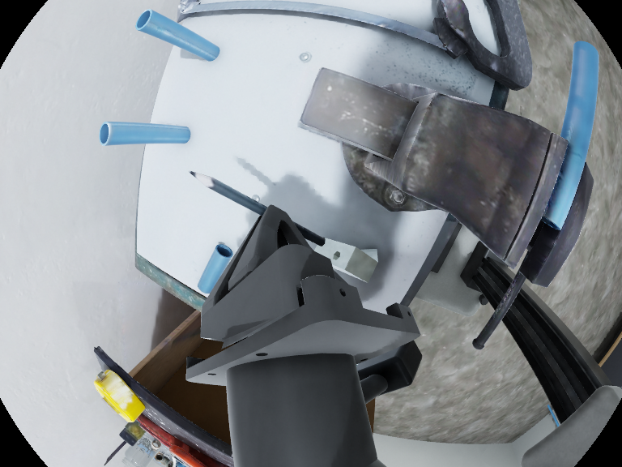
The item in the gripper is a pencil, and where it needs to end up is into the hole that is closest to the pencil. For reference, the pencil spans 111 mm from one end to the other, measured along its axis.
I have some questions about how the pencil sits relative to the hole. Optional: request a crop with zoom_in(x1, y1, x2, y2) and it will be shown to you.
zoom_in(270, 190, 370, 290)
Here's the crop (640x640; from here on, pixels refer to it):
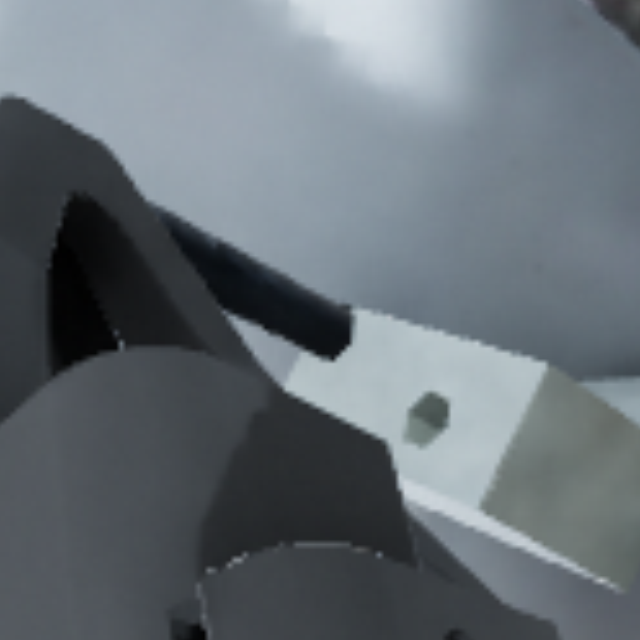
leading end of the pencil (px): (335, 335)
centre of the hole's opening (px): (427, 418)
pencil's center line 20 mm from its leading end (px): (215, 271)
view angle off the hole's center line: 49°
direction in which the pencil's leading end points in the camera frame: [0.71, 0.38, 0.59]
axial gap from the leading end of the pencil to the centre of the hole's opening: 20.9 mm
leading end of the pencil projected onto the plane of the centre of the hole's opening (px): (444, 402)
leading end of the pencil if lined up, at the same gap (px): (317, 352)
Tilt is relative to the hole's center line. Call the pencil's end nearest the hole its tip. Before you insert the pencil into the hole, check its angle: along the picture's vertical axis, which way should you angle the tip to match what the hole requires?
Down
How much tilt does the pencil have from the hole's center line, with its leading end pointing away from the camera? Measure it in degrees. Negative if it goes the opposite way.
3
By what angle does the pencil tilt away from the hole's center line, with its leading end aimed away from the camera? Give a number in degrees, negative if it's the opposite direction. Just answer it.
3
